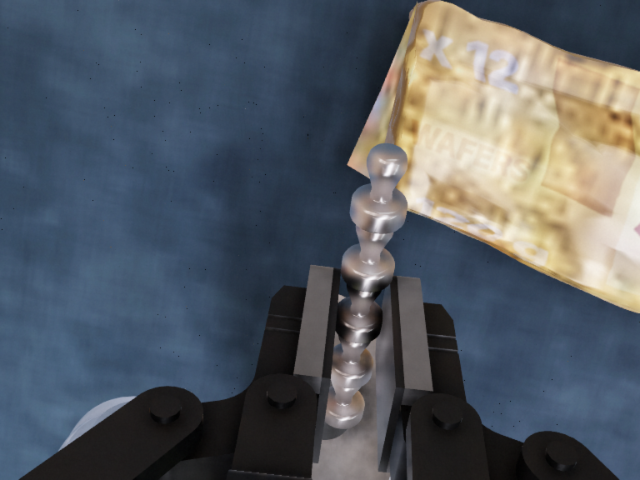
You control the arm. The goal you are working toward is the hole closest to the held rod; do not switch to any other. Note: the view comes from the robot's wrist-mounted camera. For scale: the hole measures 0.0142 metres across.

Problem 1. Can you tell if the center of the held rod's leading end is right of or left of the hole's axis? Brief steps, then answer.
Leading end at (340, 411), hole at (323, 413)
Gap along the axis ≈ 1.6 mm
Pushed straight in, it lands at (340, 415)
Its miss has a component of 16.9 px right
Scale that way ≈ 3.98 px/mm
Offset = 16.9 / 3.98 = 4.2 mm
Final answer: Right
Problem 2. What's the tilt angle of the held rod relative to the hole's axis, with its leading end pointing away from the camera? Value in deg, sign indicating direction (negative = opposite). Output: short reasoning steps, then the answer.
Leading end at (340, 411)
50 mm back along its center line: (368, 265)
If it were straight, that would be at (366, 290)
The difference has a component of 26.4 px farther from the camera
At about 3.81 px/mm, that's 26.4 / 3.81 = 6.9 mm
Its rear end leans asin(6.9 / 50) = 8° that way, so its leading end points closer to the camera
Final answer: -8
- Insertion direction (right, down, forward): [-0.08, 0.66, 0.75]
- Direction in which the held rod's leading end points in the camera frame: [-0.09, 0.75, 0.65]
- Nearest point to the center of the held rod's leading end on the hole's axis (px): (323, 410)
